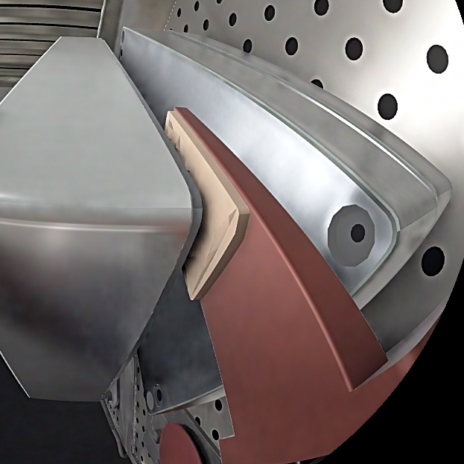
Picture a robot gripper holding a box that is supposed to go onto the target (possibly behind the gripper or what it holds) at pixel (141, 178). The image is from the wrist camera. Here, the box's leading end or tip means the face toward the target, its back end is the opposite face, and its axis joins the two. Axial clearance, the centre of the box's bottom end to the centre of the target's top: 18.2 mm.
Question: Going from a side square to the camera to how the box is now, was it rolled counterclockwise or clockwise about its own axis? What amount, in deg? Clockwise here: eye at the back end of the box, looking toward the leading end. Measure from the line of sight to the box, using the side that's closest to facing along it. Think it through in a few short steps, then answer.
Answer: Across its leading end, its midline runs from x=97, y=252 to x=118, y=60
Square to the camera, that would run from x=101, y=286 to x=109, y=67
So it's rolled about 34° clockwise
Answer: clockwise, 34°

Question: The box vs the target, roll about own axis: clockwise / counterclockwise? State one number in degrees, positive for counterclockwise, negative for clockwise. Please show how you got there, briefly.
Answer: Across its leading end, its midline runs from x=97, y=252 to x=118, y=60
Matched to the target, that would run from x=97, y=250 to x=118, y=61
So it's rolled about 2° counterclockwise
Answer: +2

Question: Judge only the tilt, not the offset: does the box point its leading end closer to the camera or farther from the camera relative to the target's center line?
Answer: closer

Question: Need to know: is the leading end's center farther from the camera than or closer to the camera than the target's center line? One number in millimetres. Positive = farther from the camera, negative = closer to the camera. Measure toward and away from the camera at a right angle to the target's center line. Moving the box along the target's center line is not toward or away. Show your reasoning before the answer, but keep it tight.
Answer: Leading end at x=106, y=177, target at x=141, y=178
Gap along the axis ≈ 18.2 mm
Pushed straight on, it lands at x=132, y=177
Its miss has a component of 9.1 px farther from the camera
Scale that way ≈ 0.45 px/mm
Offset = 9.1 / 0.45 = 20.2 mm
Answer: +20.2

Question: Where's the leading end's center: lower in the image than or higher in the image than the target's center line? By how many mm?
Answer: higher, 0.2 mm
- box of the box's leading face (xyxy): [93, 39, 207, 399]
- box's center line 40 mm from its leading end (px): x=47, y=174
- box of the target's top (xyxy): [101, 25, 410, 417]
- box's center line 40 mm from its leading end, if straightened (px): x=47, y=174
